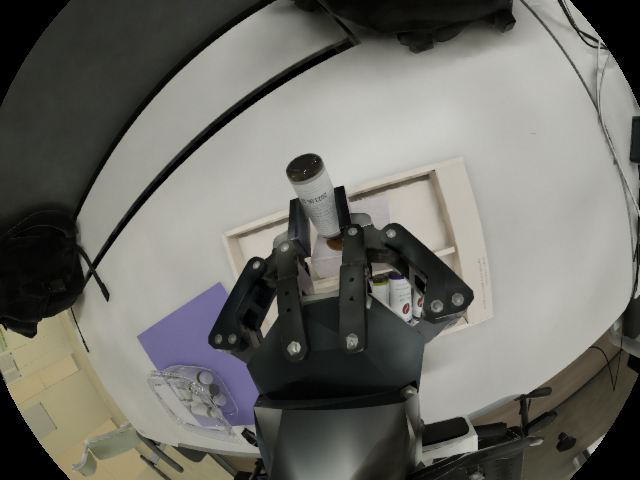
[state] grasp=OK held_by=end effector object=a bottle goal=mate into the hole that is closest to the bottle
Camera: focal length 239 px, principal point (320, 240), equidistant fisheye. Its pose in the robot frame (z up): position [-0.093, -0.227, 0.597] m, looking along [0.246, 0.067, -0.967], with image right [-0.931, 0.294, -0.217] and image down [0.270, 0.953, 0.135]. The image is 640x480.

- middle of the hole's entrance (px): (345, 236)
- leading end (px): (334, 232)
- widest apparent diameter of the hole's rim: 37 px
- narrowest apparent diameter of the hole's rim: 22 px
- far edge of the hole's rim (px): (341, 226)
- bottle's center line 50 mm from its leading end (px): (312, 185)
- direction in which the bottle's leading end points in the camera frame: [0.32, 0.57, 0.75]
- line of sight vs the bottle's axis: 41°
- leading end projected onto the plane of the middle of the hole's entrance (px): (336, 237)
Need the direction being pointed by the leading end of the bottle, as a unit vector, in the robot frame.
[0.04, 0.69, -0.72]
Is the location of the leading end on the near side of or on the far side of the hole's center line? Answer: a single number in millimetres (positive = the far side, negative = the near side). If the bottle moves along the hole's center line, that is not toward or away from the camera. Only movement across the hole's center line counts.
2.6
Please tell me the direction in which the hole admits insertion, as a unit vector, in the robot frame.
[0.00, 0.84, -0.55]
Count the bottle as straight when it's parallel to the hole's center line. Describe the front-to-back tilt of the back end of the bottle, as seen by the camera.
Leaning toward the camera
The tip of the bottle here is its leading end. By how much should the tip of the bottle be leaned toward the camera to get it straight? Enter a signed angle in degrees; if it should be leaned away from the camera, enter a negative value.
13°
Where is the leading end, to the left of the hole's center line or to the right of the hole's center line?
left
